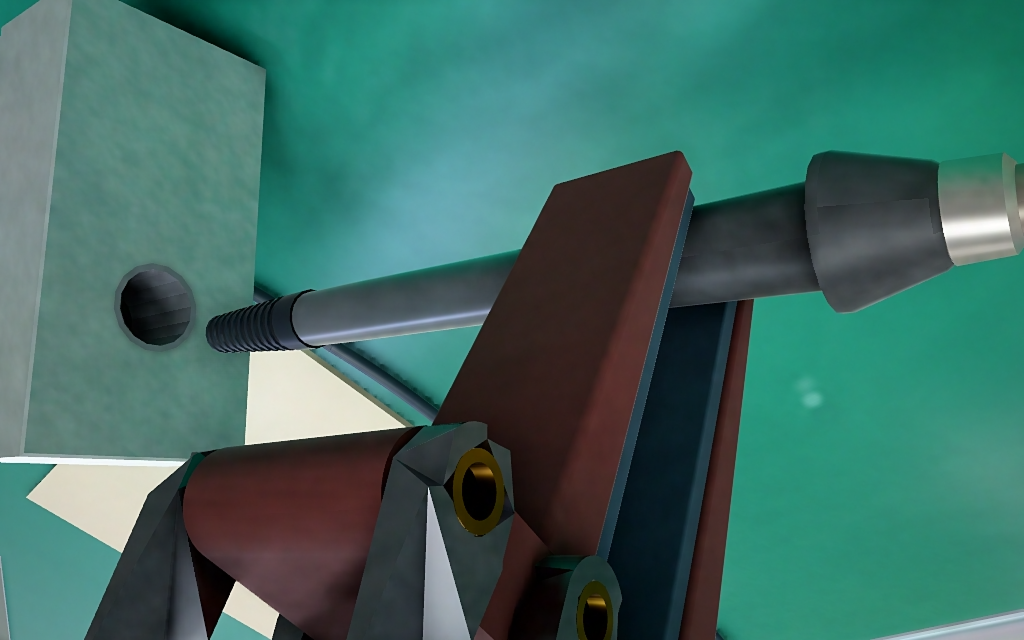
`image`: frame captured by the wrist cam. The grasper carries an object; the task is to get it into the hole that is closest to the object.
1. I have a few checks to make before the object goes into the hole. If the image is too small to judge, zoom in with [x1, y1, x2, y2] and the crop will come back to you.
[50, 230, 340, 520]
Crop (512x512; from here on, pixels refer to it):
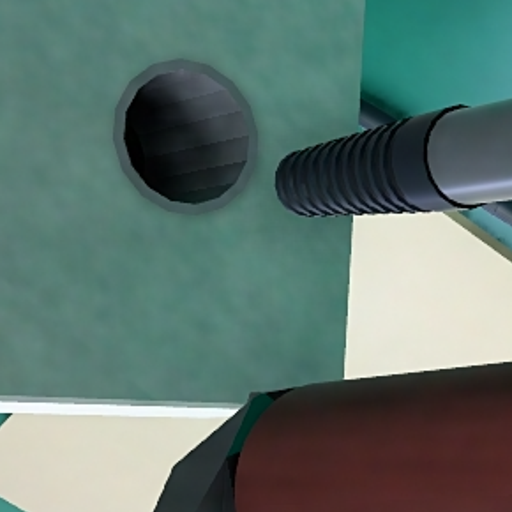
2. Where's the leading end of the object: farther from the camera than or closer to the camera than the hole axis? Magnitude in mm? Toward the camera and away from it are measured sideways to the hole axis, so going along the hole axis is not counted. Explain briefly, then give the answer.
Leading end at [300, 184], hole at [188, 136]
Gap along the axis ≈ 14.2 mm
Pushed straight in, it lands at [234, 196]
Its miss has a component of 31.2 px farther from the camera
Scale that way ≈ 6.98 px/mm
Offset = 31.2 / 6.98 = 4.5 mm
Answer: farther, 4.5 mm
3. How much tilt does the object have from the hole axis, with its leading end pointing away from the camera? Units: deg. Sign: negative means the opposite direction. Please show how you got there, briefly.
If it were straight, the object would be seen about 36° from end-on
It's seen about 35° from end-on
Its tail end leans 36 - 35 = 1° closer to the camera, so its leading end points farther from the camera
Answer: 1
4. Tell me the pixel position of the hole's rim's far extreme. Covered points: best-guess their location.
[247, 125]
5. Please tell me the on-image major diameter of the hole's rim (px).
138 px
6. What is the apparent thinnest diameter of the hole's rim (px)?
121 px
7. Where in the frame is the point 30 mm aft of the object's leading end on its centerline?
[459, 157]
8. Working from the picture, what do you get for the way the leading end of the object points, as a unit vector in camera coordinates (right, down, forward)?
[-0.80, 0.11, 0.59]
